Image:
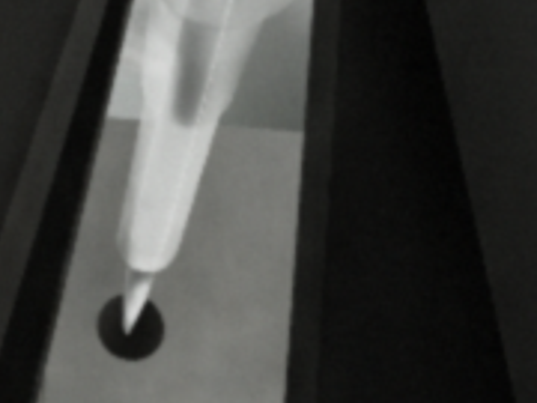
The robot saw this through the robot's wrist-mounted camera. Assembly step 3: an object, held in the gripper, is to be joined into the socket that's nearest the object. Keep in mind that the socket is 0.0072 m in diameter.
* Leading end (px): [129, 312]
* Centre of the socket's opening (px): [130, 326]
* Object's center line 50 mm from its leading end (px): [197, 42]
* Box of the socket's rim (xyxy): [96, 293, 164, 360]
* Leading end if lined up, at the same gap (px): [134, 313]
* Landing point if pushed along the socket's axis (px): [126, 326]
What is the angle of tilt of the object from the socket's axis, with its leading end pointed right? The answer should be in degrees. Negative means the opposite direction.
1
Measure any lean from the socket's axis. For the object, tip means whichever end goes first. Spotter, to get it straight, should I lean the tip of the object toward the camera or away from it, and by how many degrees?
Toward the camera, 11°
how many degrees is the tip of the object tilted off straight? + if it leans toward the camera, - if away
-11°
